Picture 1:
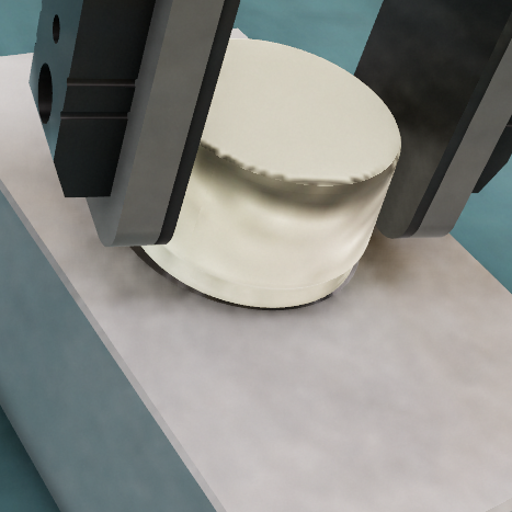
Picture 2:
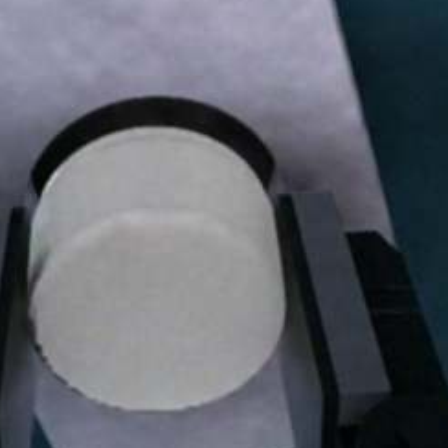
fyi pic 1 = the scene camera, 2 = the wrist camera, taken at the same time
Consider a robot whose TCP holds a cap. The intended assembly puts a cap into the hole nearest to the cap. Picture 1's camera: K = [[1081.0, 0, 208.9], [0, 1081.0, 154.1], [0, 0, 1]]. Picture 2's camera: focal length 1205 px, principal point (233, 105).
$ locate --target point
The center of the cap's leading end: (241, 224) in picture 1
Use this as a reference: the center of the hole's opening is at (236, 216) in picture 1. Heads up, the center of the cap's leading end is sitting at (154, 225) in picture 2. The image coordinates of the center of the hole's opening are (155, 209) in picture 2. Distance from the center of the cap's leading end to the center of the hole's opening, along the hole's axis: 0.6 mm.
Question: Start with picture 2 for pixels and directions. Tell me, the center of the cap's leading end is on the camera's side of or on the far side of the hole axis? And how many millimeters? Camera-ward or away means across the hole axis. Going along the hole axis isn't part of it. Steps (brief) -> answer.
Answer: Picture 2: leading end at (154, 225), hole at (155, 209)
Picture 1: leading end at (241, 224), hole at (236, 216)
Let g be the gap along the axis, d the offset away from picture 2's camera, and s the offset to the right in picture 2
s ≈ -0.3 mm
In picture 2 it looks 2.0 mm out along the axis: 0.57 g + 0.82 d = 2.0
In picture 1 it looks -0.7 mm out along the axis: 0.79 g - 0.52 d + 0.32 s = -0.7
Solving: g = 0.6 mm, d = 2.0 mm
So: far side, 2.0 mm

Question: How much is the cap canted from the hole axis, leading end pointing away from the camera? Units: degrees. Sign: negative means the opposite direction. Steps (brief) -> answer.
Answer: If it were straight, the cap would be seen about 36° from end-on
It's seen about 36° from end-on
Its tail end leans 36 - 36 = 0°
So: 0

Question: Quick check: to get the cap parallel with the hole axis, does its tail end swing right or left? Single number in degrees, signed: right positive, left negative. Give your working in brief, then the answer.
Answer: Leading end at (154, 225)
10 mm back along its center line: (155, 273)
If it were straight, that would be at (156, 273)
The difference has a component of 0.7 px left
At about 8.25 px/mm, that's 0.7 / 8.25 = 0.1 mm
Its tail end leans asin(0.1 / 10) = 1° that way, so its leading end points right
So: 1
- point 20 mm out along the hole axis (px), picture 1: (280, 89)
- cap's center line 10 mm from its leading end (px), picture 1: (261, 162)
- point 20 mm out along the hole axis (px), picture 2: (161, 310)
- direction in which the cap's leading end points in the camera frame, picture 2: [-0.08, -0.50, 0.86]
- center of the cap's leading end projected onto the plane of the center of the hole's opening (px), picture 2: (153, 222)
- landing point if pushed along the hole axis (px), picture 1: (239, 227)
